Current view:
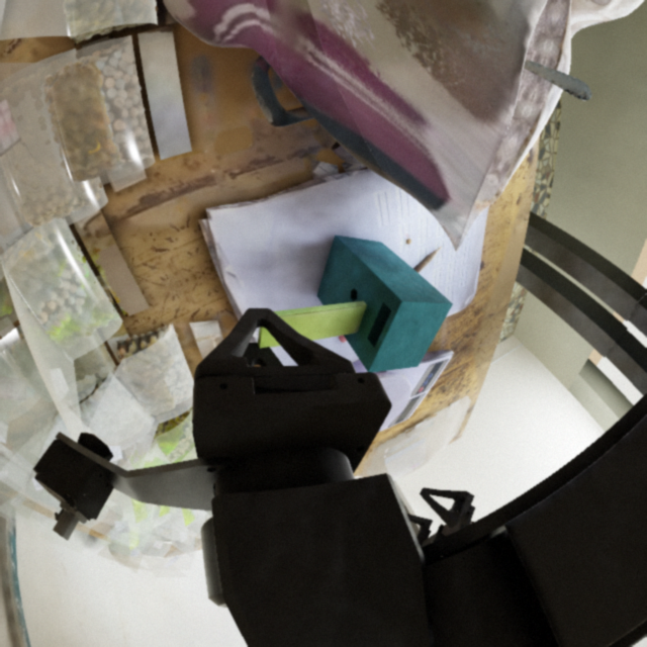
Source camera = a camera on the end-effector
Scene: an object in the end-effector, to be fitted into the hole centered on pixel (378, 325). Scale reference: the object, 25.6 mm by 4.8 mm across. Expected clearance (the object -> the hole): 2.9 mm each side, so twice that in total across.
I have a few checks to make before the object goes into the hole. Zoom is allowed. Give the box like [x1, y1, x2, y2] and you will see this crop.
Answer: [240, 230, 420, 410]
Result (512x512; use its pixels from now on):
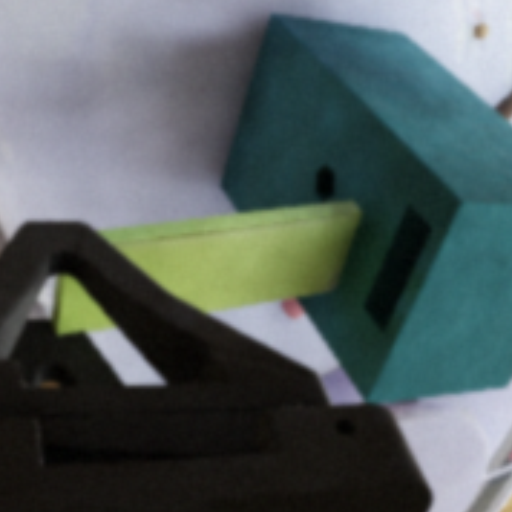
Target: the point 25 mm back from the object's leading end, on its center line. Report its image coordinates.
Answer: (259,258)
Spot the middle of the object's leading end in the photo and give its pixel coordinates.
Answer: (343,246)
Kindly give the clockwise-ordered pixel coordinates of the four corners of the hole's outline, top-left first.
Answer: (408,203), (432,229), (383,334), (363,306)
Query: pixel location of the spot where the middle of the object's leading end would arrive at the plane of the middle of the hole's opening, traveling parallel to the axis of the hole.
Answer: (350,246)
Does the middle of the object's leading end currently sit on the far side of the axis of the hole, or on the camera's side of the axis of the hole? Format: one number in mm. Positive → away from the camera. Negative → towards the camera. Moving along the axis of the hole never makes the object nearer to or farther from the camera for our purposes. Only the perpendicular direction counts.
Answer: 19
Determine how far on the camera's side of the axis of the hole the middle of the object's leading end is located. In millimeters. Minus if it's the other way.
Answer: -19
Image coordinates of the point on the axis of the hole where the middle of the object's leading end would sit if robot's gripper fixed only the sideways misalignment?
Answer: (388,270)
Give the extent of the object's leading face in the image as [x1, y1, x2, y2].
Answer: [325, 200, 362, 290]
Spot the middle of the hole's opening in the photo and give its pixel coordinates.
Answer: (396,269)
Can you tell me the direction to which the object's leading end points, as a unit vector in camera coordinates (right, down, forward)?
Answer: [0.87, -0.13, 0.48]
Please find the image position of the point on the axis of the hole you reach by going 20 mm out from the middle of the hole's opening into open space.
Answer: (326,271)
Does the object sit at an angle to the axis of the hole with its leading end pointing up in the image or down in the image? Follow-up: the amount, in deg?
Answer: 7 degrees up
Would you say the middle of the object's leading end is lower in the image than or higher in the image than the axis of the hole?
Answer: Higher
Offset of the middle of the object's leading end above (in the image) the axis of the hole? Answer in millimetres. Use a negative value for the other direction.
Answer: 6
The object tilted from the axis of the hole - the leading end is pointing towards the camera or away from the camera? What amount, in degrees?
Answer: 1 degree away
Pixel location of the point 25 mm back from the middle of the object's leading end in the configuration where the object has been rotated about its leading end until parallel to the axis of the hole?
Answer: (257,246)
